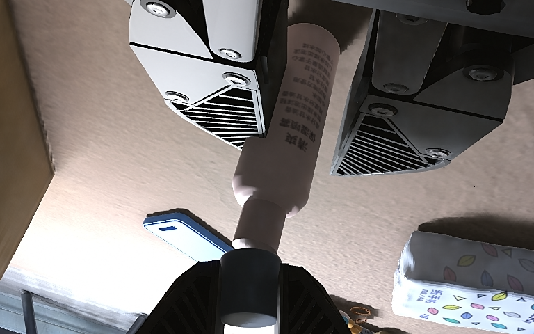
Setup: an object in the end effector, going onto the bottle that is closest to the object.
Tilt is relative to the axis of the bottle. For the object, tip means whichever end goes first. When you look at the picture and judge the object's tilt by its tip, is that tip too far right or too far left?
The tip is too far left.
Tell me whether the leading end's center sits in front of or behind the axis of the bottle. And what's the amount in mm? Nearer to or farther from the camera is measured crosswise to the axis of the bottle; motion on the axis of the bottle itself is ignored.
1 mm in front
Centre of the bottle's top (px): (254,249)
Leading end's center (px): (251,258)
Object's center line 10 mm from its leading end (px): (249,298)
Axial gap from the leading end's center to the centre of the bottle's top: 3 mm
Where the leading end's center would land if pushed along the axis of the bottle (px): (253,248)
